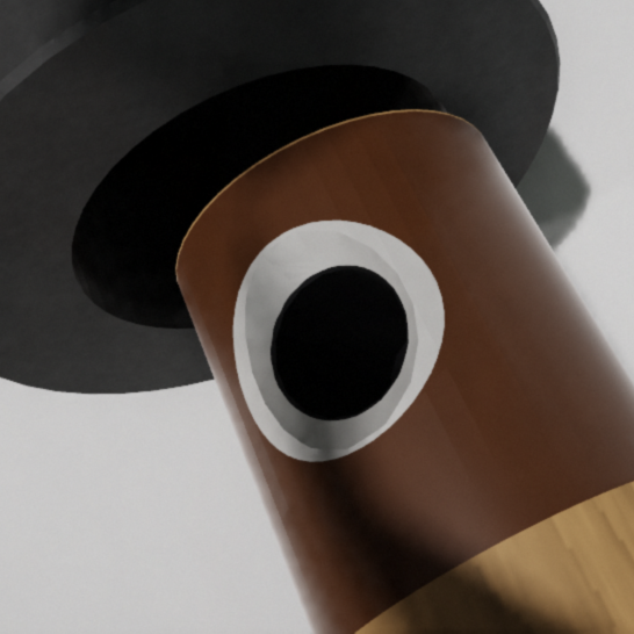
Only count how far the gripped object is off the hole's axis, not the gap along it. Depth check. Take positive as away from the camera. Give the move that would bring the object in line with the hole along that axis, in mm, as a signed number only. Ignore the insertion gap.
-2.1
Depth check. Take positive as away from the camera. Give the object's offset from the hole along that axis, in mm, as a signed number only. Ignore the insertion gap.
+2.1
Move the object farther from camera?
No
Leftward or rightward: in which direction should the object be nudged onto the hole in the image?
Leftward
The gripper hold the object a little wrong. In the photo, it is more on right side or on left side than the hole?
Right side
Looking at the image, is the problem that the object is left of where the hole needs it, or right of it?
It's right of it.
